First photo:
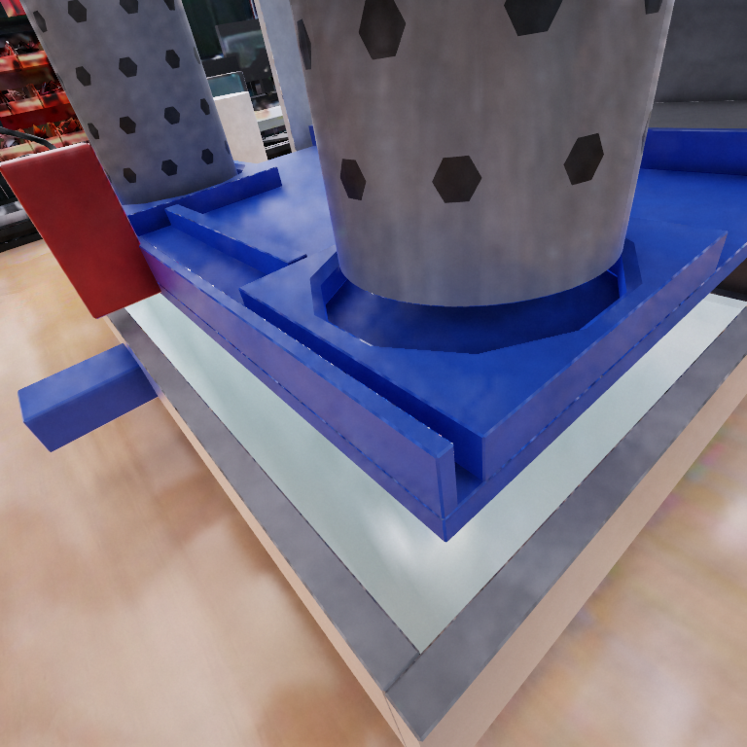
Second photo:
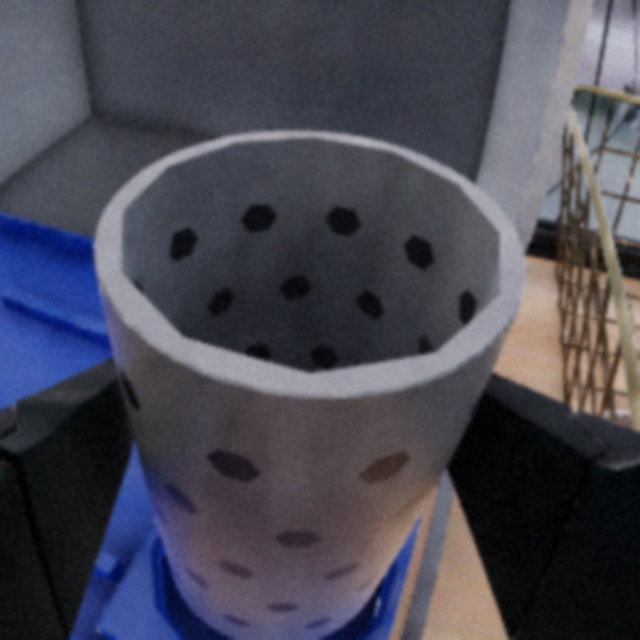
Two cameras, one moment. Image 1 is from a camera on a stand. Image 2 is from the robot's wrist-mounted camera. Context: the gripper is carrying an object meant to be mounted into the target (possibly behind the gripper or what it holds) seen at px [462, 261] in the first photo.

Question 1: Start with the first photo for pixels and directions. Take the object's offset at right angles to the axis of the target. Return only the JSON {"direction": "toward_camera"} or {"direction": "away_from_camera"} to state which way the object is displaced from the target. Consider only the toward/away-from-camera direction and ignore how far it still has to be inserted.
{"direction": "away_from_camera"}

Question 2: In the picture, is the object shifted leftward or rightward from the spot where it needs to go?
It's shifted rightward.

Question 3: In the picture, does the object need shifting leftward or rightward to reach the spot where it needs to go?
It needs shifting leftward.
